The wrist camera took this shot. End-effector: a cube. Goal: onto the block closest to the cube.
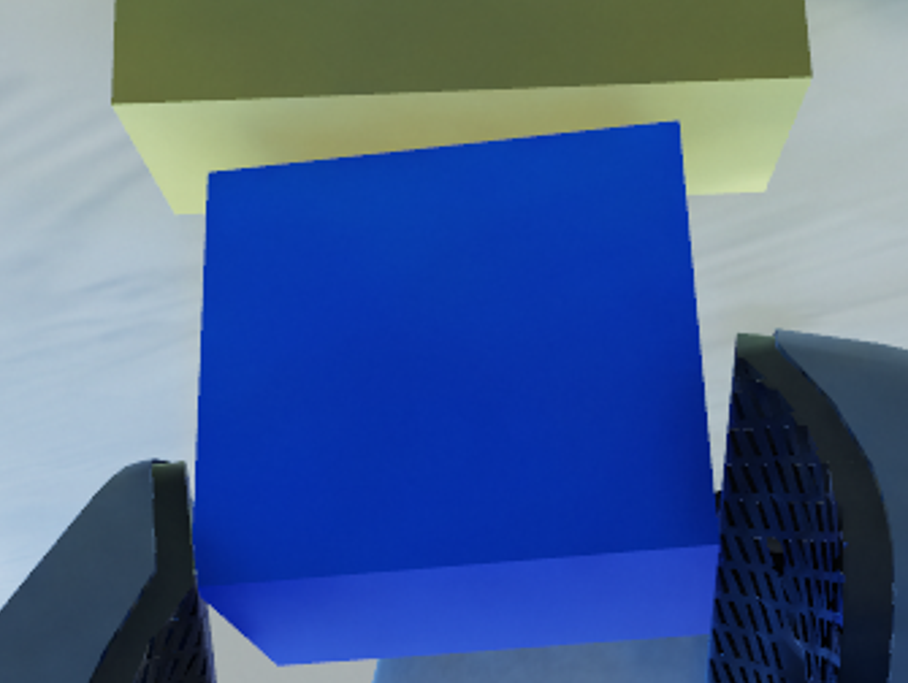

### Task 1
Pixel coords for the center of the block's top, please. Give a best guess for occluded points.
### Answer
[465, 152]
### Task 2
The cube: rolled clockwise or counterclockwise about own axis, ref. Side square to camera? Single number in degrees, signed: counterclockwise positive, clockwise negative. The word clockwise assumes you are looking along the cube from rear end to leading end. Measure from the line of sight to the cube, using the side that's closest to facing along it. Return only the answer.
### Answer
9.1
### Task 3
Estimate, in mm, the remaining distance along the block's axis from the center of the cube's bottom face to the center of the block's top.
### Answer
5.0 mm
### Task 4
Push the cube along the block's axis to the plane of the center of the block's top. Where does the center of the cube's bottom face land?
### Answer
[459, 164]
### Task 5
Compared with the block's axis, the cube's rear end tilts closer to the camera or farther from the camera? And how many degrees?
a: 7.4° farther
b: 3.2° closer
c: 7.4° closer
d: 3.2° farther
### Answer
c
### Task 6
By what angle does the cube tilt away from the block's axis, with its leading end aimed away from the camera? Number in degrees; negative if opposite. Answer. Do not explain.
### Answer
7.4
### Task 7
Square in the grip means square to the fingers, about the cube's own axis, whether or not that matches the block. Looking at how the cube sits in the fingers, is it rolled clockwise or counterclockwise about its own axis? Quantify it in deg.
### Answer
8.7° counterclockwise
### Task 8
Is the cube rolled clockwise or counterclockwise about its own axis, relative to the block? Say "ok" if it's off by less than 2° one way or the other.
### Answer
counterclockwise
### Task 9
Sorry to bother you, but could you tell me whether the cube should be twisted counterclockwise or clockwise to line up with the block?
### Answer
Clockwise
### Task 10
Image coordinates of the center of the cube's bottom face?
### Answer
[461, 221]
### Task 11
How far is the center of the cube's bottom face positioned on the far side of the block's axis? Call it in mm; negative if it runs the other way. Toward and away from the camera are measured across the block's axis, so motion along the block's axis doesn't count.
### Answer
2.6
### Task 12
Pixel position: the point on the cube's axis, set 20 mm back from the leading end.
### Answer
[469, 454]
